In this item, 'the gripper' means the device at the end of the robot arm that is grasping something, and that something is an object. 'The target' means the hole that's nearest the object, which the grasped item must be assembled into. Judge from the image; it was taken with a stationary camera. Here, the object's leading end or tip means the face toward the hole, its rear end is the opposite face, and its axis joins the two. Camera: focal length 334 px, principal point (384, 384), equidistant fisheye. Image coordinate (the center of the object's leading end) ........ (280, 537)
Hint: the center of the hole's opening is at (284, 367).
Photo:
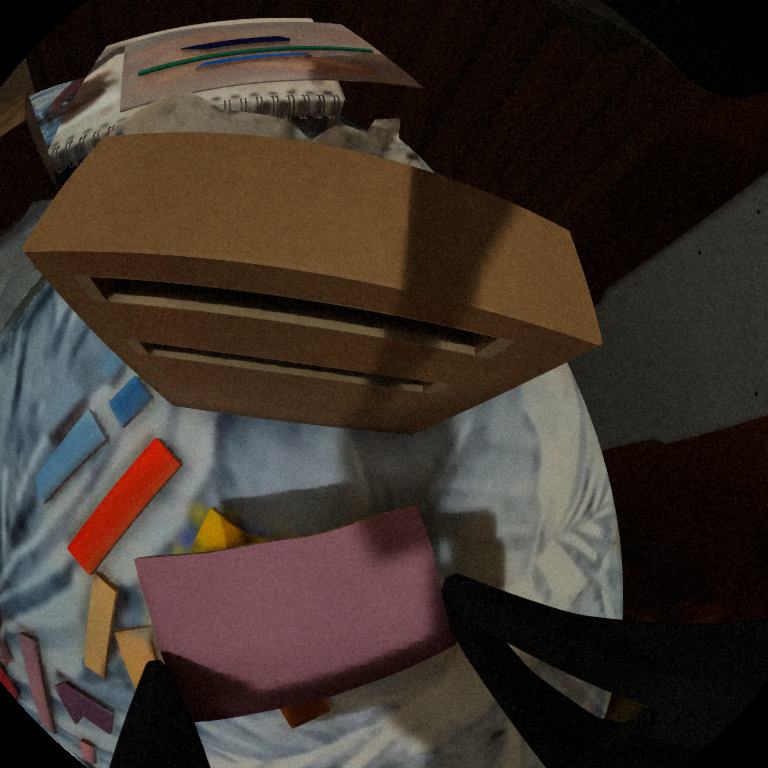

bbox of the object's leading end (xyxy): [133, 503, 416, 559]
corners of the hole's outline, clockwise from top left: (138, 341), (435, 382), (422, 391), (149, 354)
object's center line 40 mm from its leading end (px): (328, 685)
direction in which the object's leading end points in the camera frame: [-0.24, -0.93, 0.27]
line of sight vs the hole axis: 69.9°
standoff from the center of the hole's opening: 39.5 mm
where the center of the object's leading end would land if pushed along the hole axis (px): (296, 369)
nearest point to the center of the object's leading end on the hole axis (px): (268, 536)
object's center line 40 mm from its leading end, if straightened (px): (281, 687)

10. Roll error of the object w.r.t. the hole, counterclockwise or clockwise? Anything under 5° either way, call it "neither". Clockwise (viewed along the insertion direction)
clockwise

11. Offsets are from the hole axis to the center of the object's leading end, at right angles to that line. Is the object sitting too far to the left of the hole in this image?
No

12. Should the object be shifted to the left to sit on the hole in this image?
Yes

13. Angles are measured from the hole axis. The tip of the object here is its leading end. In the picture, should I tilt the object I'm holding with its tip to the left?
No
